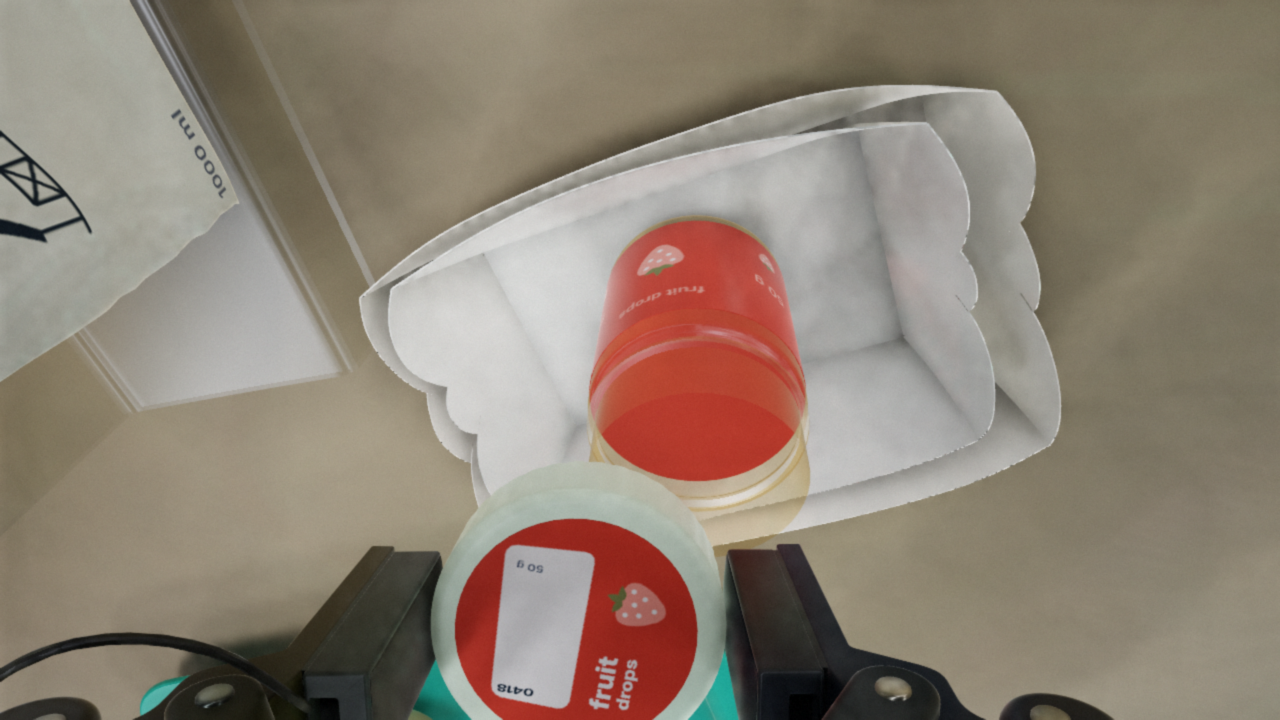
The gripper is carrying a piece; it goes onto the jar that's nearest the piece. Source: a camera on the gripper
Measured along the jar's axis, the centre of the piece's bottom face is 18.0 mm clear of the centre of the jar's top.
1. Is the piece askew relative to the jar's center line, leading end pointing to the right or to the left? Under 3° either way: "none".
none
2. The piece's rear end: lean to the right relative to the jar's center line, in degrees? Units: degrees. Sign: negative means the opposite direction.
1
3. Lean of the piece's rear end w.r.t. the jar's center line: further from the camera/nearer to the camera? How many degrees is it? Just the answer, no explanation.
24° nearer
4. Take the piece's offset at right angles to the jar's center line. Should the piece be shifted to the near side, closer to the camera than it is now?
Yes
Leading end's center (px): [584, 590]
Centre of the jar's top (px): [697, 482]
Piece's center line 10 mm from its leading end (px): [580, 613]
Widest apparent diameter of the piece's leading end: 270 px
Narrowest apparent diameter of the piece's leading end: 250 px
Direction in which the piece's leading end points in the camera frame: [0.00, -0.17, 0.98]
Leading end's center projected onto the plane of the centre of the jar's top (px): [592, 525]
